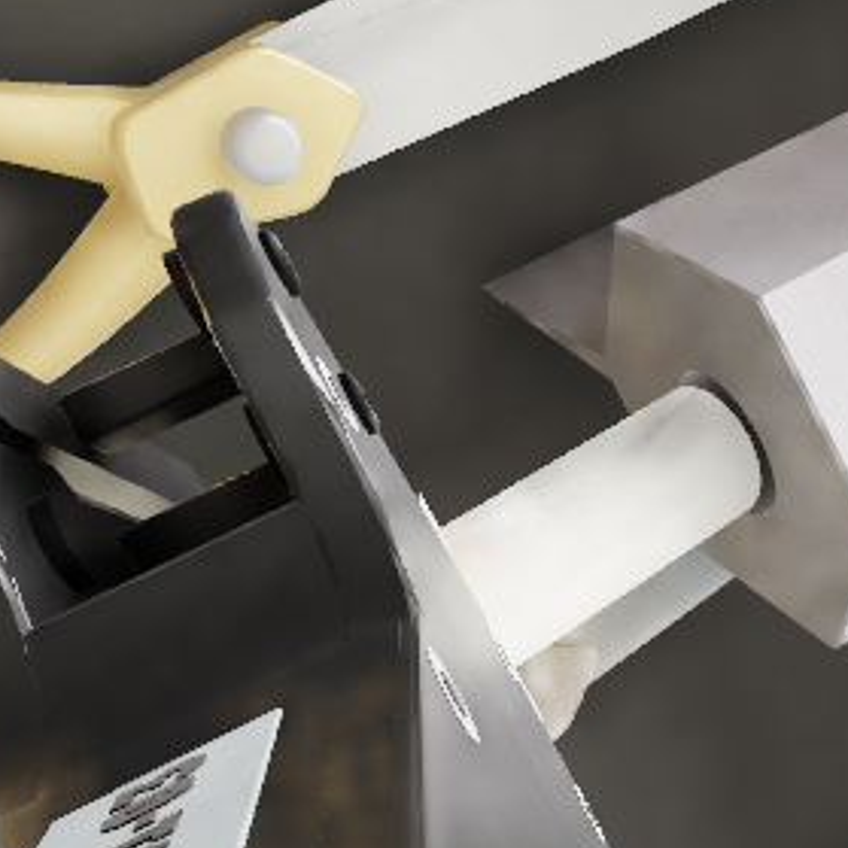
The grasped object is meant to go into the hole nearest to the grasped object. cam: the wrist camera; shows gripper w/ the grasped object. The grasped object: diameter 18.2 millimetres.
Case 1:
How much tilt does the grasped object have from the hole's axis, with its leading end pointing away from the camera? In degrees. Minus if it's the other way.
+10
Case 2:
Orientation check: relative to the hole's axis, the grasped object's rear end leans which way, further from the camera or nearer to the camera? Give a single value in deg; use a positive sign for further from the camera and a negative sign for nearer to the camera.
-10
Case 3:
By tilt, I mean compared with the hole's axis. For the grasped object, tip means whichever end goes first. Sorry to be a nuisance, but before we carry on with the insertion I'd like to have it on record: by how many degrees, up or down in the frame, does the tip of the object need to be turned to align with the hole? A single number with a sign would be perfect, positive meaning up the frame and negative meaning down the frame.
-2°
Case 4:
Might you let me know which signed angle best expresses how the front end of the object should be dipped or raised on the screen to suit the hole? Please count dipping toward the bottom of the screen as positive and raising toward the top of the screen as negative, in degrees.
+2°
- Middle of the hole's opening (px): (726, 444)
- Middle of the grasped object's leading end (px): (712, 449)
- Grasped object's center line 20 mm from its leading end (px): (596, 523)
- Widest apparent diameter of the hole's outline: 163 px
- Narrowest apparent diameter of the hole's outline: 62 px
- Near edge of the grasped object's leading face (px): (745, 429)
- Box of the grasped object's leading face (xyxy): [665, 385, 762, 510]
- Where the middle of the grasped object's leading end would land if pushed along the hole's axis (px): (722, 443)
